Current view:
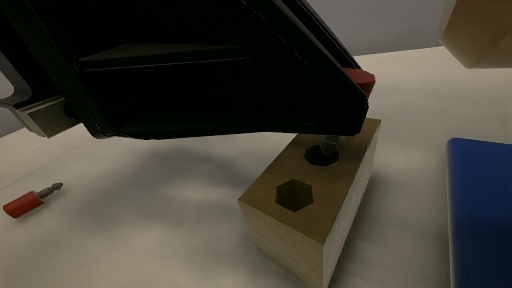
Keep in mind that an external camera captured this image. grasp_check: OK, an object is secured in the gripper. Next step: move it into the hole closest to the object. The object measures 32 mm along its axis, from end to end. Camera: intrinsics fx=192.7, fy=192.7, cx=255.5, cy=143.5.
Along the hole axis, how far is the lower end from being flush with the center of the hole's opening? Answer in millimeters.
1 mm

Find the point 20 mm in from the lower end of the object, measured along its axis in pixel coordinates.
(341, 109)

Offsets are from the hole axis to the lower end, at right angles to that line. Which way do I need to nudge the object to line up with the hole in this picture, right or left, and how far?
Left, 2 mm

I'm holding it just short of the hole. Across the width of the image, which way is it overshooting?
To the right.

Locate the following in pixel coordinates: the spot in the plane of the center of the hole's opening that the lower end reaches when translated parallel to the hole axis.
(325, 155)

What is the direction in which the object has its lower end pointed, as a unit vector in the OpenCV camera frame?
[-0.02, 0.77, 0.64]

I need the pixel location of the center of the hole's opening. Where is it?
(321, 154)

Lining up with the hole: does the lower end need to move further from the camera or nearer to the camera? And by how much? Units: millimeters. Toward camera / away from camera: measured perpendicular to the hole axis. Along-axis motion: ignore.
0 mm

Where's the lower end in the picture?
(325, 154)
